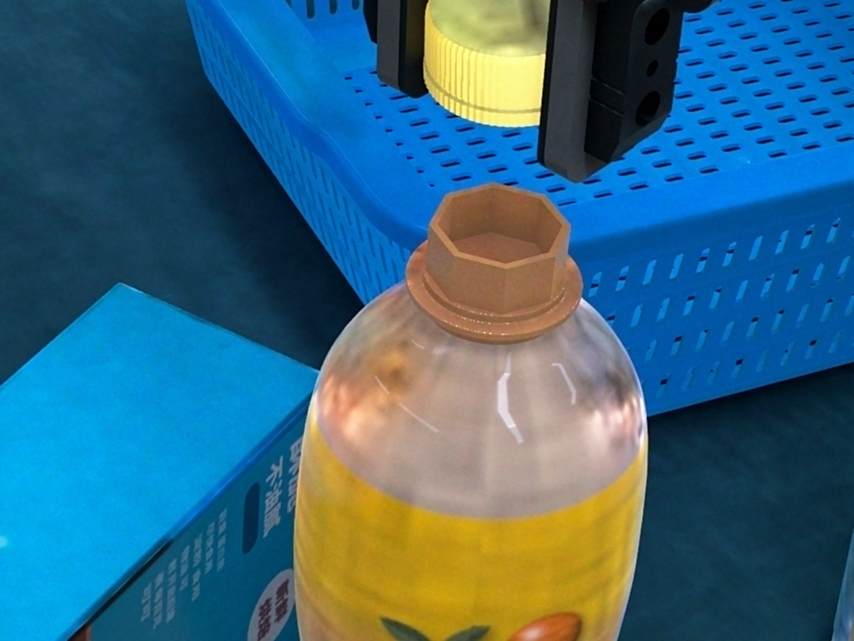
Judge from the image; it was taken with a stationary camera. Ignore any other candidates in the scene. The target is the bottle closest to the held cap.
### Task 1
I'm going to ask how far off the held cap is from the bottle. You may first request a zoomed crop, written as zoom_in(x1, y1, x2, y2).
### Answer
zoom_in(240, 0, 710, 470)
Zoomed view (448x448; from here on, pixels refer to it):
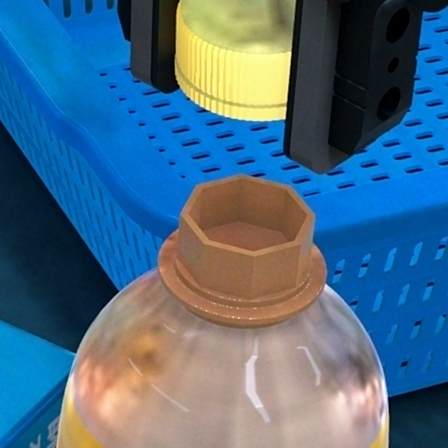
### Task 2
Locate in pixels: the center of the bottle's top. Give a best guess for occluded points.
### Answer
(248, 213)
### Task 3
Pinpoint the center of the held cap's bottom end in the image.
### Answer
(260, 70)
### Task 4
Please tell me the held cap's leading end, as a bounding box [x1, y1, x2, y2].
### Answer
[175, 21, 345, 122]
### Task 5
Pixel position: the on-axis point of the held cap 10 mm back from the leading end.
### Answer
(260, 24)
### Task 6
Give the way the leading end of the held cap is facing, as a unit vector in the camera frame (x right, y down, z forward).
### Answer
[0.01, 0.76, 0.65]
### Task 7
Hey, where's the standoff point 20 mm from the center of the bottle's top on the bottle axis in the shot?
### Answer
(256, 125)
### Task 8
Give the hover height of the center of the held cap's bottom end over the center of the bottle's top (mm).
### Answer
31.9 mm
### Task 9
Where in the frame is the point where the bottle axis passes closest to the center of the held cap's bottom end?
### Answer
(261, 71)
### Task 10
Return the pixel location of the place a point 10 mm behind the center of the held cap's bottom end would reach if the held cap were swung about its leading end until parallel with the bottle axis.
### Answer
(264, 23)
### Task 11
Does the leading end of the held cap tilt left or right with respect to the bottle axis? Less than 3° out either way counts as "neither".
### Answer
Right
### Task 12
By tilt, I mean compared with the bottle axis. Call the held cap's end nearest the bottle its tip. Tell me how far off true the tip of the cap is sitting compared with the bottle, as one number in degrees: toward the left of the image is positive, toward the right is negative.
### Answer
-4°
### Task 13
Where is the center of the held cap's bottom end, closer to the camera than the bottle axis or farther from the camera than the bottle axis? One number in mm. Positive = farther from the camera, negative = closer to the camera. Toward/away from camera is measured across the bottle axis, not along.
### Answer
0.1
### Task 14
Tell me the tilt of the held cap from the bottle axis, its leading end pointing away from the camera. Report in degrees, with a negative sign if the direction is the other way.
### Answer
2
